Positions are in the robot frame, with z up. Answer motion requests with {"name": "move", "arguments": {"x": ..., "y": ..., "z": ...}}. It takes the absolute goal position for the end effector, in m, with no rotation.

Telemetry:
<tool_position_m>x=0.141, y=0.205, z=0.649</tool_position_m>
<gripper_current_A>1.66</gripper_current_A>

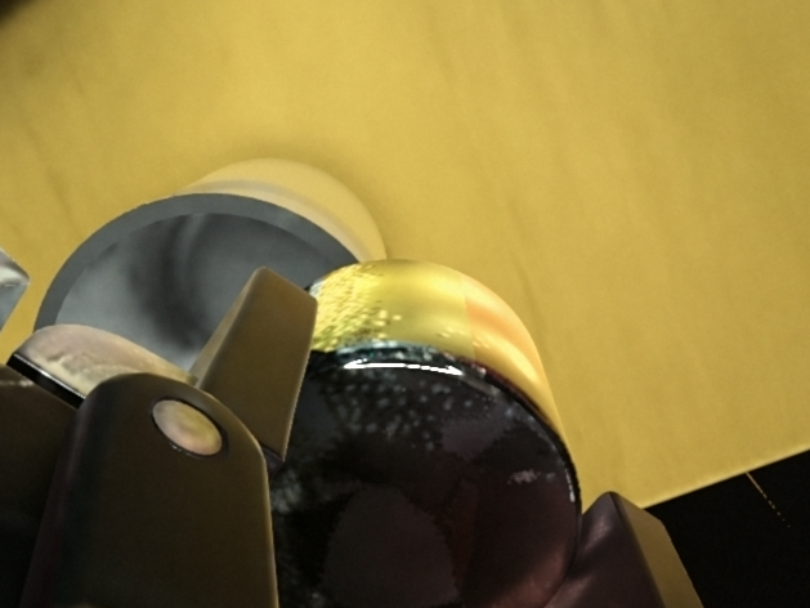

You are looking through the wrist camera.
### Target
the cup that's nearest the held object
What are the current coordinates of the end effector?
x=0.141, y=0.205, z=0.649
